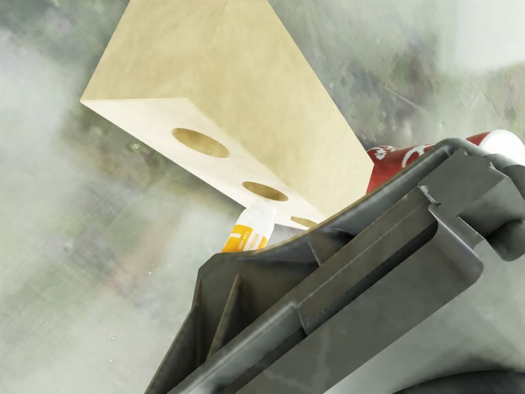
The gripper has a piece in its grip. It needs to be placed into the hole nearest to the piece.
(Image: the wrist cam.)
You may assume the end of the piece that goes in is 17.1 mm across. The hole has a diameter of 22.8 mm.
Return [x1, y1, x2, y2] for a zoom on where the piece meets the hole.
[220, 160, 330, 270]
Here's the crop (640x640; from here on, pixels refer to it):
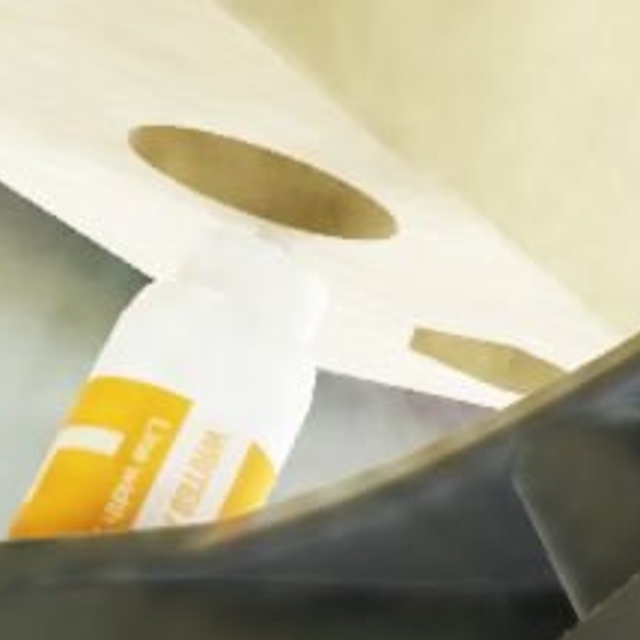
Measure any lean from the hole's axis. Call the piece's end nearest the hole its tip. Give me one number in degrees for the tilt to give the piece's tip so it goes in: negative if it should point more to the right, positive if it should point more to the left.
+6.5°
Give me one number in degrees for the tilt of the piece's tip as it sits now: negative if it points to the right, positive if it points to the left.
-6.5°
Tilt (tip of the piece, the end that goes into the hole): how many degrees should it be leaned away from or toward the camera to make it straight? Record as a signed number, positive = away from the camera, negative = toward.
-12.2°
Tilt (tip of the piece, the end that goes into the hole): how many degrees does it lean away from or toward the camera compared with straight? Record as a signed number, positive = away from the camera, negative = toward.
12.2°
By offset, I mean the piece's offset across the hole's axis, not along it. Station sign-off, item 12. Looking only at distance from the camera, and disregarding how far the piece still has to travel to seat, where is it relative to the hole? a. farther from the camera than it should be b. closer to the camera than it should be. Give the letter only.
a
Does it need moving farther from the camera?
No.
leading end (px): (279, 231)
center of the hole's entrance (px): (261, 184)
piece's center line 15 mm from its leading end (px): (204, 382)
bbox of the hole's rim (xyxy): [127, 124, 398, 240]
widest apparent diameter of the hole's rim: 287 px
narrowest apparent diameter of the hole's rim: 68 px
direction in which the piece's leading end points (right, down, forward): [0.41, -0.81, 0.42]
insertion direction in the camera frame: [0.33, -0.92, 0.22]
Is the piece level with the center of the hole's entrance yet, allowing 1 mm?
yes
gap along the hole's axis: 0.8 mm
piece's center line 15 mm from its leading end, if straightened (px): (220, 400)
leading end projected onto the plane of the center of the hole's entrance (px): (282, 223)
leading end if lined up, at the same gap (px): (258, 194)
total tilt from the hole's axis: 13.8°
